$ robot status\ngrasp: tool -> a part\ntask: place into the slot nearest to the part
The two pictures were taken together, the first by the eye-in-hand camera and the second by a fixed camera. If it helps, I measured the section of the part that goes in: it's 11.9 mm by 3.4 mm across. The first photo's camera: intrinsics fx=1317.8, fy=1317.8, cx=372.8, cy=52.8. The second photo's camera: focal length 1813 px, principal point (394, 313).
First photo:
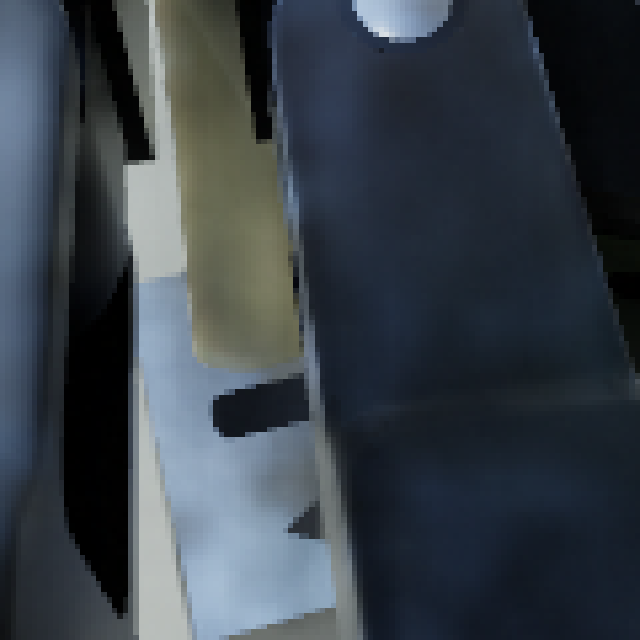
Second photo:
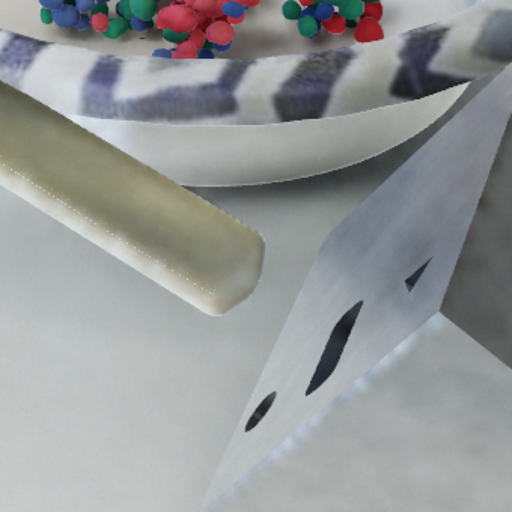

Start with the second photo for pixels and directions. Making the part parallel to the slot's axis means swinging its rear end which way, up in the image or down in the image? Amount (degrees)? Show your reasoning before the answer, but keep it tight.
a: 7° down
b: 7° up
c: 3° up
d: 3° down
Leading end at (257, 285)
30 mm back along its center line: (16, 139)
If it were straight, that would be at (33, 112)
The difference has a component of 31.8 px down in the image
At about 9.48 px/mm, that's 31.8 / 9.48 = 3.4 mm
Its rear end leans asin(3.4 / 30) = 7° that way, so its leading end points up in the image
Final answer: b
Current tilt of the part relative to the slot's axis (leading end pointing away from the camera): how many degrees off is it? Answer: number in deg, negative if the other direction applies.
-7
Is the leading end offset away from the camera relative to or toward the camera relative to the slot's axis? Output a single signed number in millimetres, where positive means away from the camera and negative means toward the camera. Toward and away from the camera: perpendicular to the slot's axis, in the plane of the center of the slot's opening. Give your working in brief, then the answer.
The second photo: leading end at (257, 285), slot at (334, 347)
The first photo: leading end at (254, 365), slot at (276, 403)
Let g be the gap along the axis, d the offset away from the second photo's camera, and s the offset downward in the second photo
s ≈ -0.2 mm
In the second photo it looks 10.7 mm out along the axis: 0.97 g + 0.23 d = 10.7
In the first photo it looks -2.0 mm across the axis (right is positive): 0.62 d - 0.79 s = -2.0
Solving: g = 11.9 mm, d = -3.5 mm
Final answer: -3.5
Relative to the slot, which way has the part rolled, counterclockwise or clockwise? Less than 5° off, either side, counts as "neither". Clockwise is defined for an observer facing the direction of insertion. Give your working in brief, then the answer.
Across its leading end, its midline runs from (239, 318) to (275, 253)
Matched to the slot, that would run from (242, 313) to (271, 258)
So it's rolled about 11° clockwise
Final answer: Clockwise
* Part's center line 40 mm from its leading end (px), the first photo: (224, 40)
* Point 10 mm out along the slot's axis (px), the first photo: (273, 351)
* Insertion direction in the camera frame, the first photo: [-0.02, 0.74, 0.67]
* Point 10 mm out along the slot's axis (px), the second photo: (265, 293)
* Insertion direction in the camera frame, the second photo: [0.76, 0.60, 0.24]
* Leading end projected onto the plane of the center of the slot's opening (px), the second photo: (341, 350)
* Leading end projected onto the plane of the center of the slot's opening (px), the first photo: (259, 427)
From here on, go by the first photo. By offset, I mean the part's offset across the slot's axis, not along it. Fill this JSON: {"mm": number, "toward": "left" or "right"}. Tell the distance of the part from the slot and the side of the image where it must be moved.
{"mm": 2.1, "toward": "right"}
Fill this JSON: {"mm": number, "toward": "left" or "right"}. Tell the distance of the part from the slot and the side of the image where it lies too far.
{"mm": 2.1, "toward": "left"}
